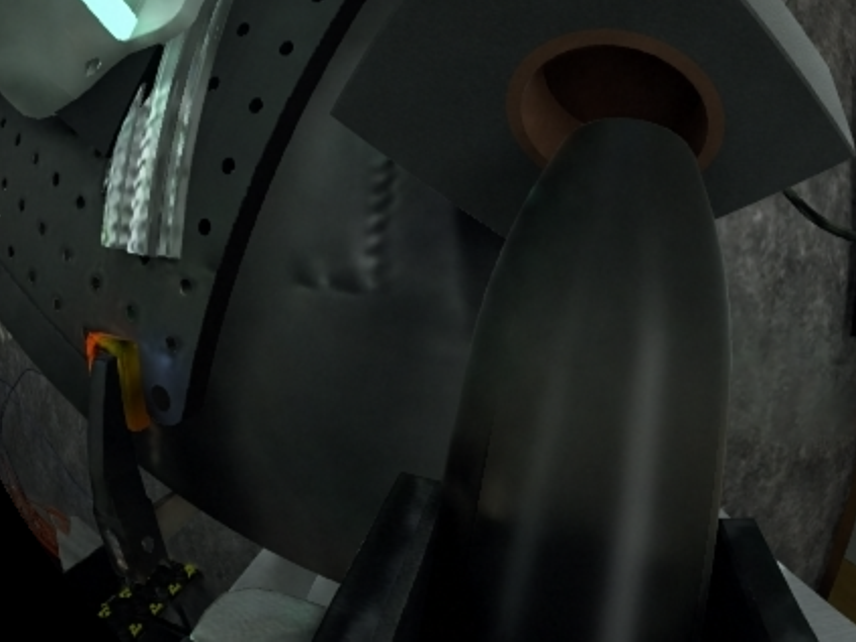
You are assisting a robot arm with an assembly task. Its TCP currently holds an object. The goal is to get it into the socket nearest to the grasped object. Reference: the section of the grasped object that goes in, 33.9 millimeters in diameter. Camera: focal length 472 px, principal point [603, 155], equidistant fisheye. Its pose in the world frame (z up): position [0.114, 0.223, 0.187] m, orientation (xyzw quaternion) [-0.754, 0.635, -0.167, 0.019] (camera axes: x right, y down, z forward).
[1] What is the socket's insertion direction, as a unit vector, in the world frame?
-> [0.89, -0.14, -0.44]
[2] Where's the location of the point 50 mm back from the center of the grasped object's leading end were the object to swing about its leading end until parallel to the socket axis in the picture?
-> [578, 433]
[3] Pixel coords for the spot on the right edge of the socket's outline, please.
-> [705, 143]
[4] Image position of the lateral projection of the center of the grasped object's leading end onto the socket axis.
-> [606, 152]
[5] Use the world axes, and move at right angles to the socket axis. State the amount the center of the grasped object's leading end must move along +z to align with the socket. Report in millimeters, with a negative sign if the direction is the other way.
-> -1.2
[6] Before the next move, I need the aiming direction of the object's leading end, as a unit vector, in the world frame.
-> [0.95, -0.08, -0.30]
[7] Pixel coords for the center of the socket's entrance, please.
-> [612, 125]
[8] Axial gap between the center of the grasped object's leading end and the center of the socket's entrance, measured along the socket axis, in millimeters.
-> 7.6 mm
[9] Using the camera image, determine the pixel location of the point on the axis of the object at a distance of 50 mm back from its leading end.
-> [587, 439]
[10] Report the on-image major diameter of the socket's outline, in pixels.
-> 189 px
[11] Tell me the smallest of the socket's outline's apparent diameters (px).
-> 140 px
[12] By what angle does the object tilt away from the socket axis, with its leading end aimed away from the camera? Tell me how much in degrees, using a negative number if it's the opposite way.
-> -9
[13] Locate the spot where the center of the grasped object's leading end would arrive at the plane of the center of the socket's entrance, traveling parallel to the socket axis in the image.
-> [632, 128]
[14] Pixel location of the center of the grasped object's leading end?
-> [628, 155]
